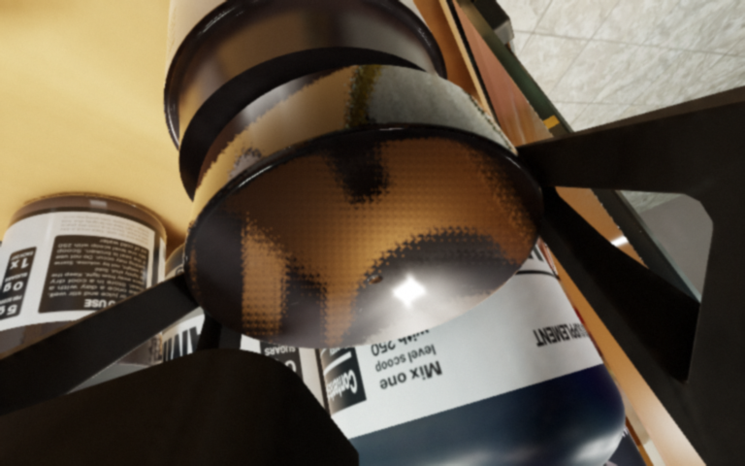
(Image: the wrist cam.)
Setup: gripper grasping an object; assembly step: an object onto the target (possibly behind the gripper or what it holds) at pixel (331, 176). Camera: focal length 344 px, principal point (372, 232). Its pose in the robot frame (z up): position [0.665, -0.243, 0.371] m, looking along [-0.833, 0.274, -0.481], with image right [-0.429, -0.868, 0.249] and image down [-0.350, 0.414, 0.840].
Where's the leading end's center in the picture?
(360, 213)
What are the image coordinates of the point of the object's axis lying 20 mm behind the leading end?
(372, 265)
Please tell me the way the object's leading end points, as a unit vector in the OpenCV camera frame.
[-0.18, -0.75, 0.63]
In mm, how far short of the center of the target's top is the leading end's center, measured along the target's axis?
11.9 mm
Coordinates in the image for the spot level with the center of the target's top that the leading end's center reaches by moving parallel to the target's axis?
(352, 184)
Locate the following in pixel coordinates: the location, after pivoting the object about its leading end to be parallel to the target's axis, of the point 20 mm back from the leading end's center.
(377, 270)
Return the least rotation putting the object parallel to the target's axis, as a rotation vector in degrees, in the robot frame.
[-1, -11, 0]
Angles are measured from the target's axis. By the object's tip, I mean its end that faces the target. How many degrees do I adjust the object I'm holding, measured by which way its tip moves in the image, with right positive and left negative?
-3°
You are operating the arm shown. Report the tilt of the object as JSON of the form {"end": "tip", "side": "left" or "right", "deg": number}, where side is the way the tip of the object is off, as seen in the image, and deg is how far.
{"end": "tip", "side": "right", "deg": 3}
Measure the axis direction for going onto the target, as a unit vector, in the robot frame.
[0.00, 0.00, -1.00]
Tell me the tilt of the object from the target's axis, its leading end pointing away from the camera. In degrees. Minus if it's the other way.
10
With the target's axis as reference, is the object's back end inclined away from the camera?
No
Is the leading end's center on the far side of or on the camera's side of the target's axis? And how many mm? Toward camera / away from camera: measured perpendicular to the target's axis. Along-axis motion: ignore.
Far side, 6.6 mm
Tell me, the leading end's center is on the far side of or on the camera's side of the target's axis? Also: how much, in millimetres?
Far side, 6.6 mm
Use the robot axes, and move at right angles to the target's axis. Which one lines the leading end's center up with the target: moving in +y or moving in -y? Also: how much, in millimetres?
+y, 3.2 mm
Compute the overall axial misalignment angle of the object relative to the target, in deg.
11 degrees
